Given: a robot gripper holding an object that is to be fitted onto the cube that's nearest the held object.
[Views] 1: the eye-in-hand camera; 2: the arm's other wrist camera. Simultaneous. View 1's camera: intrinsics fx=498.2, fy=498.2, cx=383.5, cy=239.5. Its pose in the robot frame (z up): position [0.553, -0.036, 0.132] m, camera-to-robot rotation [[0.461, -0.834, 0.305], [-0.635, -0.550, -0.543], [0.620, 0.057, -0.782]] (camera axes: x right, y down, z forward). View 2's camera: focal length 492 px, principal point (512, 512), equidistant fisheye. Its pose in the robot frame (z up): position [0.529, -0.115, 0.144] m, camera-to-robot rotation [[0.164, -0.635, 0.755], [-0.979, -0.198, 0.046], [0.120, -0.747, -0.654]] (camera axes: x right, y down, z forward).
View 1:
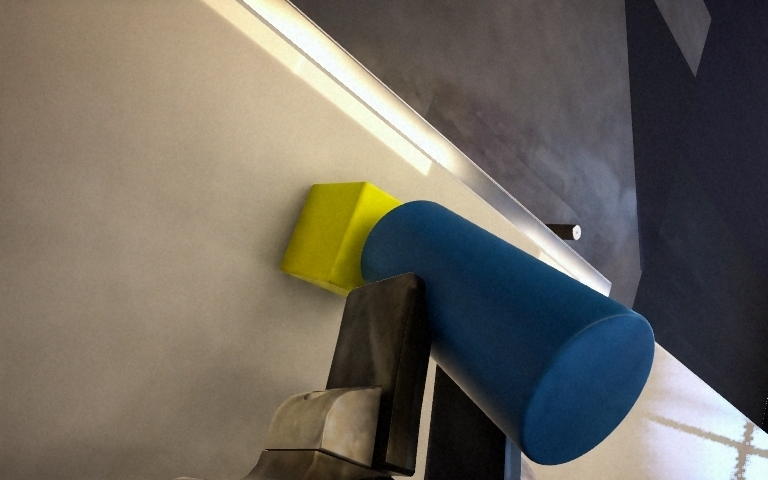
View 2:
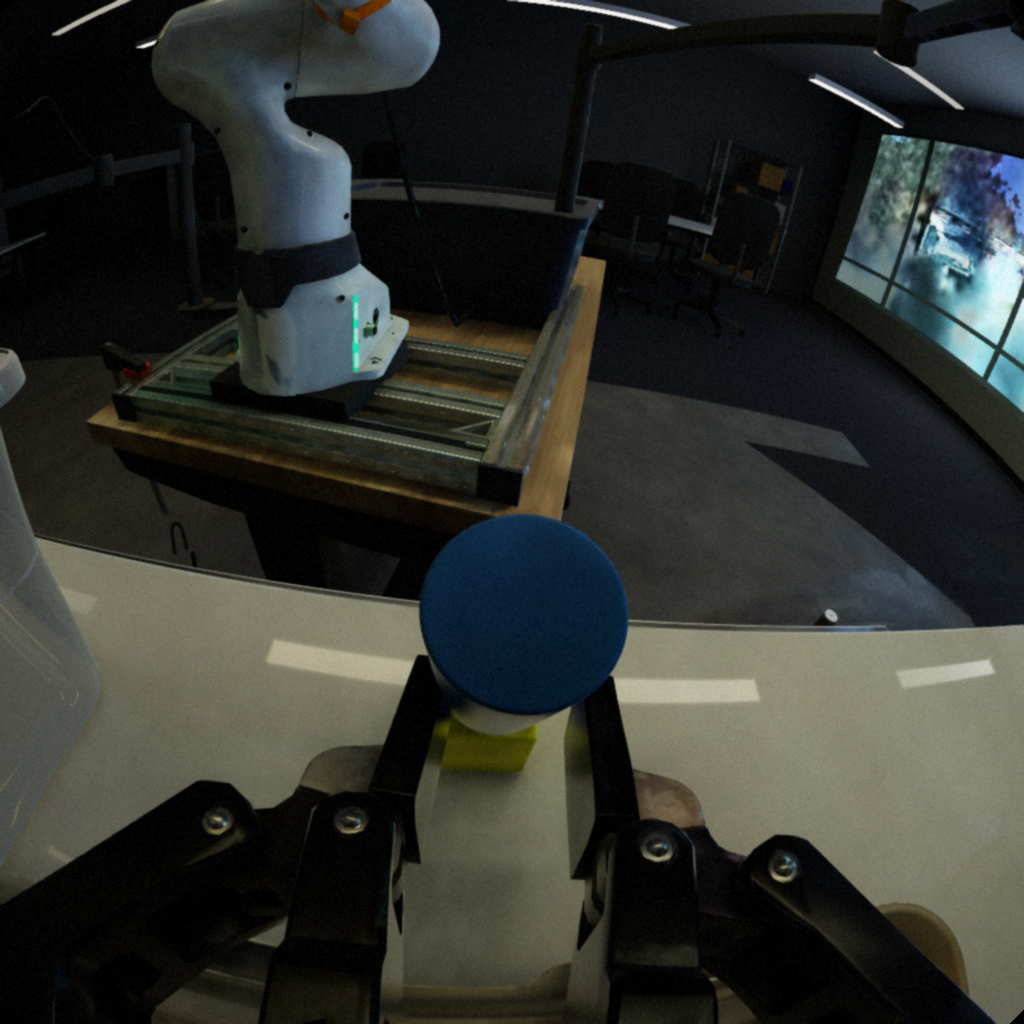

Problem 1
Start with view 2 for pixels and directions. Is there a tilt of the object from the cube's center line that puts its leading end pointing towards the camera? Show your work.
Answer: If it were straight, the object would be seen about 30° from end-on
It's seen about 10° from end-on
Its tail end leans 30 - 10 = 20° towards the camera, so its leading end points away from the camera
So: no

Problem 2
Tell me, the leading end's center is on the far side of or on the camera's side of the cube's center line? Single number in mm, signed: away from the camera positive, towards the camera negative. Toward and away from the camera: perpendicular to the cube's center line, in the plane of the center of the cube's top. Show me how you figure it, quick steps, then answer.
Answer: View 2: leading end at (497, 677), cube at (482, 689)
View 1: leading end at (411, 253), cube at (387, 250)
Let g be the gap along the axis, d the offset away from view 2's camera, and s the offset to the right in view 2
s ≈ 3.3 mm
In view 2 it looks 3.8 mm out along the axis: 0.47 g + 0.88 d - 0.02 s = 3.8
In view 1 it looks 0.1 mm across the axis (down is positive): -0.9 d + 0.43 s = 0.1
Solving: g = 5.5 mm, d = 1.5 mm
So: +1.5
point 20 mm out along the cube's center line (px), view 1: (440, 256)
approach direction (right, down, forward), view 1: [-0.62, -0.06, 0.78]
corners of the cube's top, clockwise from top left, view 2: (432, 642), (532, 647), (539, 739), (425, 736)
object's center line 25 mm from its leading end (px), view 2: (507, 659)
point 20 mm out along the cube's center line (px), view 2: (488, 650)
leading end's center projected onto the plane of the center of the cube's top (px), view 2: (495, 687)
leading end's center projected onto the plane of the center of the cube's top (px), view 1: (397, 251)

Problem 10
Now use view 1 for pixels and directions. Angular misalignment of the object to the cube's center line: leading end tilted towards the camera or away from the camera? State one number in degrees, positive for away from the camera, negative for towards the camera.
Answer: +7

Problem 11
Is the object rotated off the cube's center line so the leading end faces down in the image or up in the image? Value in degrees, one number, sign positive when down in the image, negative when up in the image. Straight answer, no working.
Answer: -19

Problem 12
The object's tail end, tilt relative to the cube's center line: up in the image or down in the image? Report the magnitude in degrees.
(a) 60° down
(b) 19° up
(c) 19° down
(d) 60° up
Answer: c
